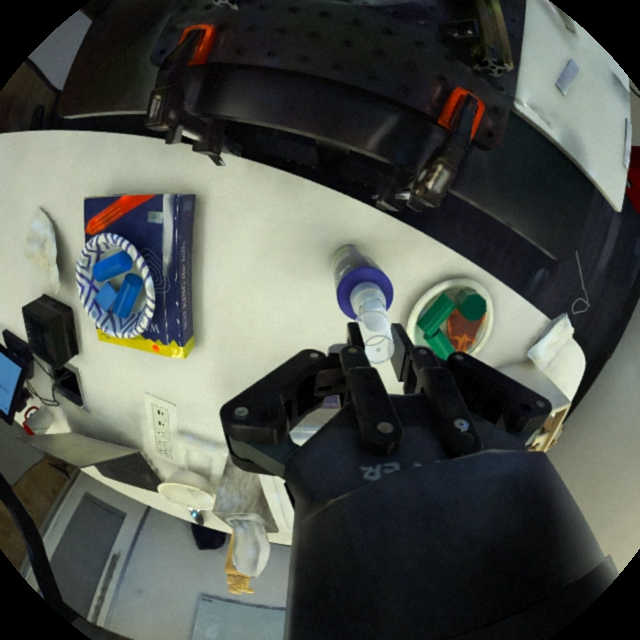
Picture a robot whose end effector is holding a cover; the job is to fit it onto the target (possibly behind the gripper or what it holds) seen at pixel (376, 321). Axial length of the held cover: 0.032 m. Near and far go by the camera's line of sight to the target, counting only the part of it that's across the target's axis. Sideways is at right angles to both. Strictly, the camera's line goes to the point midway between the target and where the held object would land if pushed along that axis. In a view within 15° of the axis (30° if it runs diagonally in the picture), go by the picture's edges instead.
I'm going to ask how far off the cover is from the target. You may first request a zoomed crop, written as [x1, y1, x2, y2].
[310, 290, 410, 390]
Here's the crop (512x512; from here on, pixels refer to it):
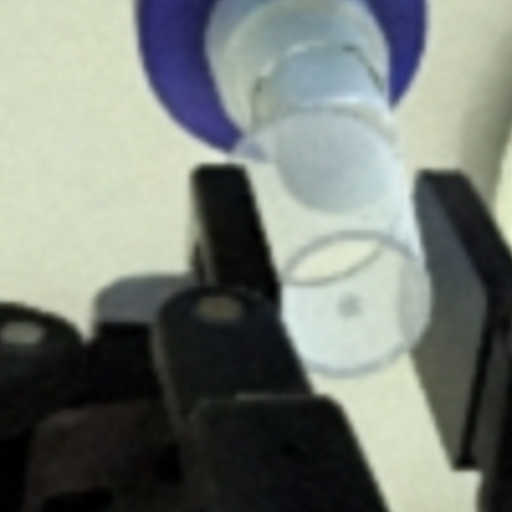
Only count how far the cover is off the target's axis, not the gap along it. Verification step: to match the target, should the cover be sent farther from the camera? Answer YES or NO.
NO
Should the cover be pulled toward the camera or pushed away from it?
pulled
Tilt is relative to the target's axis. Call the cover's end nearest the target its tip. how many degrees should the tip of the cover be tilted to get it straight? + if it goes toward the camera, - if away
+4°
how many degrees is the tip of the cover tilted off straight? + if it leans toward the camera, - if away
-4°
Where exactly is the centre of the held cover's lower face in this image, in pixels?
(311, 197)
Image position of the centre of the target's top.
(341, 158)
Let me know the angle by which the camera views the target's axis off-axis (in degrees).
27°
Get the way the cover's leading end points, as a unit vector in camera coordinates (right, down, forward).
[0.03, -0.36, 0.93]
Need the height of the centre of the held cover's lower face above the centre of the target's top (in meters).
0.0043 m
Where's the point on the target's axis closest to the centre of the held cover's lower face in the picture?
(347, 172)
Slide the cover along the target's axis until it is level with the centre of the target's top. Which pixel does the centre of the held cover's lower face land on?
(306, 183)
